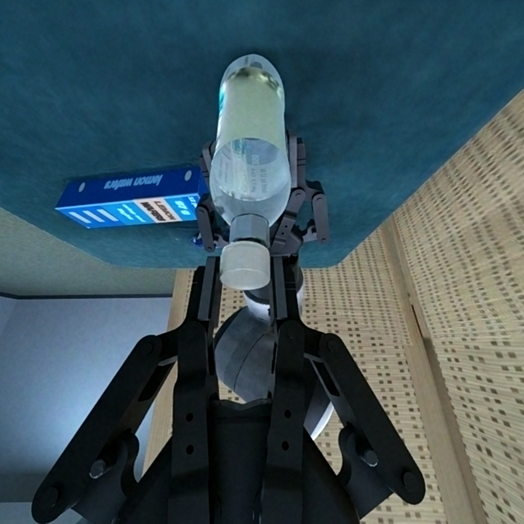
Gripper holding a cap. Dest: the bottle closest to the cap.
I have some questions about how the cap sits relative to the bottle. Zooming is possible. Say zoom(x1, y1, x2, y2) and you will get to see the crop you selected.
zoom(210, 200, 310, 300)
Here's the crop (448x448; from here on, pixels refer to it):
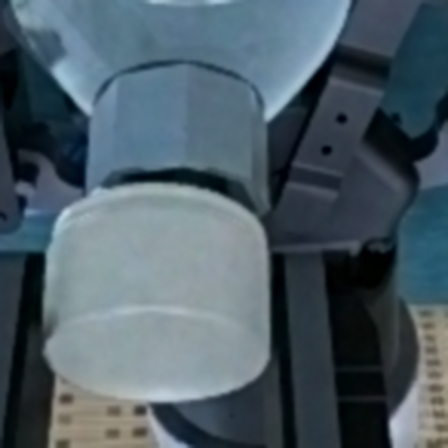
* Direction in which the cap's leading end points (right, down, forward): [-0.01, -0.87, 0.48]
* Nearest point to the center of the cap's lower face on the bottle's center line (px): [177, 231]
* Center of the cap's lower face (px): [160, 242]
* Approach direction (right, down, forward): [-0.01, -0.92, 0.39]
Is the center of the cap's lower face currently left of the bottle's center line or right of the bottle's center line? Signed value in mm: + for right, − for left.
-2.3
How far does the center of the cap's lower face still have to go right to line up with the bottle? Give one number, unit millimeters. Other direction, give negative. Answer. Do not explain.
2.3
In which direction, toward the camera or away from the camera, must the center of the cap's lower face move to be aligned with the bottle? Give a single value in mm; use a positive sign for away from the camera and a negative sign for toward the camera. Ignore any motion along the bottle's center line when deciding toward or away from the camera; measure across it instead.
-3.6
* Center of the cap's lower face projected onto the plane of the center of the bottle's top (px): [161, 218]
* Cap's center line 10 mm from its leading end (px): [158, 304]
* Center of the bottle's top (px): [177, 206]
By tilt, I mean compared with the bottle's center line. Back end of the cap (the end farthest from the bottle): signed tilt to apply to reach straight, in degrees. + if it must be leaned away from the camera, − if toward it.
6.1°
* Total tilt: 6.1°
